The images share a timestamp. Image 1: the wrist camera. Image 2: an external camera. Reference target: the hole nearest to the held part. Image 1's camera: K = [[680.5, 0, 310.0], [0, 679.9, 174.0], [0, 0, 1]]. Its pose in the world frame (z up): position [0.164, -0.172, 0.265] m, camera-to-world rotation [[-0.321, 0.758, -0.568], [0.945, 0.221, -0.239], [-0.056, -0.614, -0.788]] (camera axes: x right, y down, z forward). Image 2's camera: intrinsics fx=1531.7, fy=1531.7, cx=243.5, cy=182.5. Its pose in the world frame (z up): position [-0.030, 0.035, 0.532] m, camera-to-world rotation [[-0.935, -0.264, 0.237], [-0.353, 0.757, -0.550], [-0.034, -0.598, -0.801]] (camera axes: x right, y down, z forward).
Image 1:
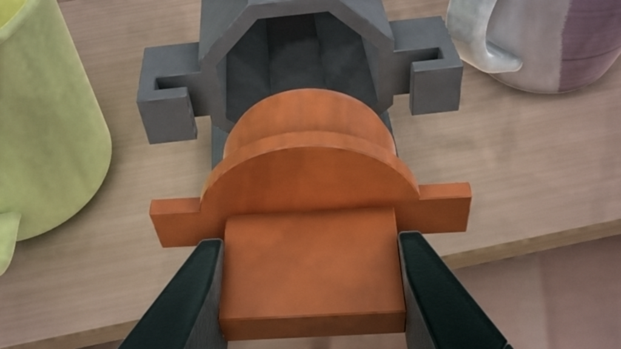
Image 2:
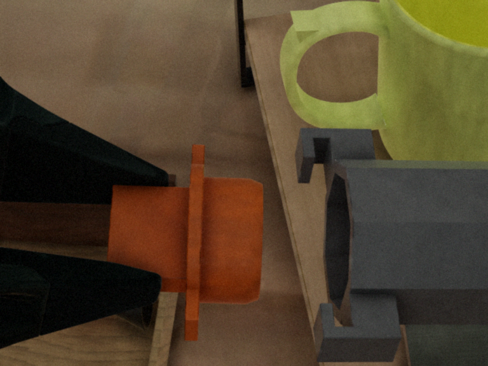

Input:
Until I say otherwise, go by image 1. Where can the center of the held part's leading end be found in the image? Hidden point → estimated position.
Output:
(309,147)

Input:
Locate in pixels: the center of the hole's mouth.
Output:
(299,84)

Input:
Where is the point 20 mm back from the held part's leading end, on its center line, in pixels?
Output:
(310,215)

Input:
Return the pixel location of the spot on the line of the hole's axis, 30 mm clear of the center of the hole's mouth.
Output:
(310,165)

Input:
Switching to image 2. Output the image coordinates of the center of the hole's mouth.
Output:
(337,240)

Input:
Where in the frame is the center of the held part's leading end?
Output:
(260,241)

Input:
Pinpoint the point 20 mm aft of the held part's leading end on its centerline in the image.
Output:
(194,239)

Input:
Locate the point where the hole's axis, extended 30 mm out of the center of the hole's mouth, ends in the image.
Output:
(240,240)

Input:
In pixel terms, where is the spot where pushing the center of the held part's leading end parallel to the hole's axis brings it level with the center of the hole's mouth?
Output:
(337,242)

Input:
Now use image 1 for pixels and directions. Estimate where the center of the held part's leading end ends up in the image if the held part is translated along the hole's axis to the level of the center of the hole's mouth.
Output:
(301,85)

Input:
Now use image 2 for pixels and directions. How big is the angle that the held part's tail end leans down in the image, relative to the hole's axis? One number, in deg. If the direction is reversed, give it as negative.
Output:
-1

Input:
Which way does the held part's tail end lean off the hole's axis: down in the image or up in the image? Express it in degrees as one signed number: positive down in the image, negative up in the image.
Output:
-1

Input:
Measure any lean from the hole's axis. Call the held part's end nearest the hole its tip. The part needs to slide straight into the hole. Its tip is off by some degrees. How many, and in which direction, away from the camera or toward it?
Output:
6 degrees, toward the camera.

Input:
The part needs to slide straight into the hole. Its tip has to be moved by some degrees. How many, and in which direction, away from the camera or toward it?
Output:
6 degrees, away from the camera.

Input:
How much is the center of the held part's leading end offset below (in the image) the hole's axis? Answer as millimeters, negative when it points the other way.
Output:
0.5
